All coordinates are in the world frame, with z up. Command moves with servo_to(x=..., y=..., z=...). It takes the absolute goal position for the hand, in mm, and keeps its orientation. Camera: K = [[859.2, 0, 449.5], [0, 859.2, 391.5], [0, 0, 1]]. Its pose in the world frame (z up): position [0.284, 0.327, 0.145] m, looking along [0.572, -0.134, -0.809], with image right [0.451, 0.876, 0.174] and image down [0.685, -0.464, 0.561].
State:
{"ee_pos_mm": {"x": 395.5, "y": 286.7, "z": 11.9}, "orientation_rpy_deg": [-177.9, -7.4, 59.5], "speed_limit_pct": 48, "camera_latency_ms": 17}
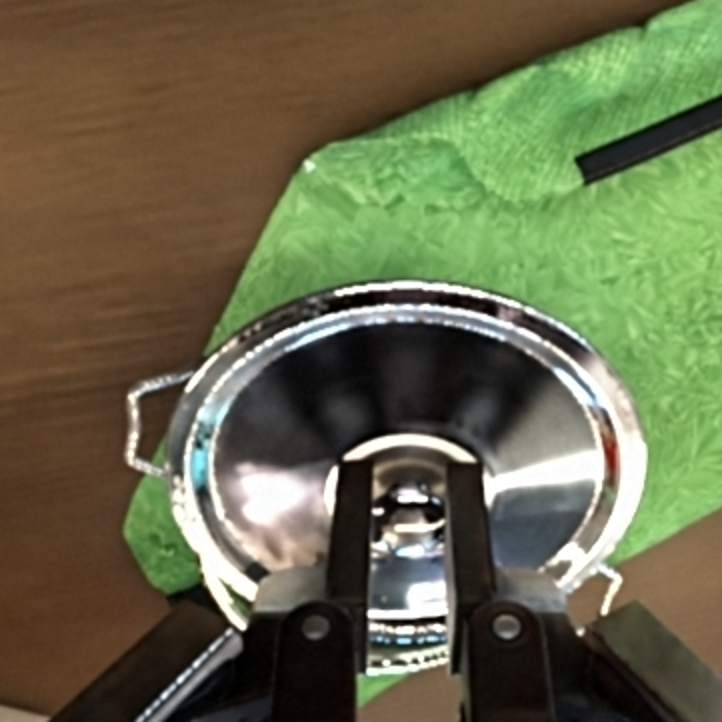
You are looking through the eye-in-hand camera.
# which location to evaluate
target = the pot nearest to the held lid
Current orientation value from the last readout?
[-177.9, -7.4, 59.5]

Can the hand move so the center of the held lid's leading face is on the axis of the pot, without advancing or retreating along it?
servo_to(x=422.4, y=273.1, z=11.9)

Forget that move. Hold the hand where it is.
servo_to(x=395.5, y=286.7, z=11.9)
